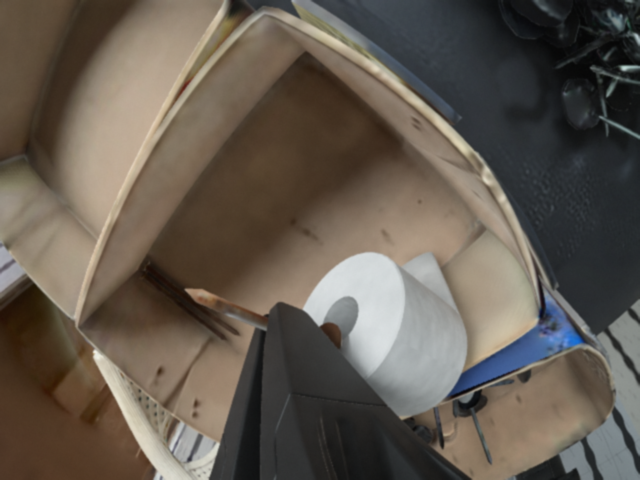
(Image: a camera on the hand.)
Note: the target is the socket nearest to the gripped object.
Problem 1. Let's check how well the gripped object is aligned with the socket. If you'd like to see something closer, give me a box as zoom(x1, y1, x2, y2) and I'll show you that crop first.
zoom(150, 190, 440, 480)
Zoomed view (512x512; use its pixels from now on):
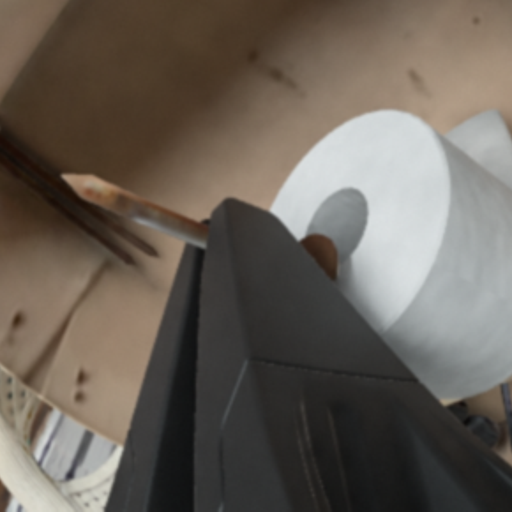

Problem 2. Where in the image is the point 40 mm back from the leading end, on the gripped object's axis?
[95, 190]

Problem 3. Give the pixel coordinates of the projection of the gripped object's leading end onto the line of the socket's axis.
[323, 222]

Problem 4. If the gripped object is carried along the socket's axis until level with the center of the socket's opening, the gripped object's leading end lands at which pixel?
[325, 282]

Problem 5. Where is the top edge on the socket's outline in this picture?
[354, 187]

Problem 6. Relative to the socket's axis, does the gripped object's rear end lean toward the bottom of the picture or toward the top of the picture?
down

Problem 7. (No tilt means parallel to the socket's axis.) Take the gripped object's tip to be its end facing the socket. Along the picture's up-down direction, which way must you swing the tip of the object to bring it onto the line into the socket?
Downward

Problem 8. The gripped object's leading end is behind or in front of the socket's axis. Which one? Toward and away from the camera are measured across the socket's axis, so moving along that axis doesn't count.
in front

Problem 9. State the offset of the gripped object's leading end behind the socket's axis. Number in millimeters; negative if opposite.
-5

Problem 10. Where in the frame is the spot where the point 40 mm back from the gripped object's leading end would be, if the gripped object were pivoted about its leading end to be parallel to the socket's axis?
[102, 173]

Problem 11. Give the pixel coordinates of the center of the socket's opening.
[334, 228]

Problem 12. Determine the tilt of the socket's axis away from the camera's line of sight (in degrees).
53.8 degrees

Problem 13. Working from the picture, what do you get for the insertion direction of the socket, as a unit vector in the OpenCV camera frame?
[0.75, 0.51, 0.43]

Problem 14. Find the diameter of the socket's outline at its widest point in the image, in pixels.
91 px

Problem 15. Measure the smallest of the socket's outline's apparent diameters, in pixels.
54 px

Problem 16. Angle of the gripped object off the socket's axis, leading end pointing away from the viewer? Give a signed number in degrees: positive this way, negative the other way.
0.7
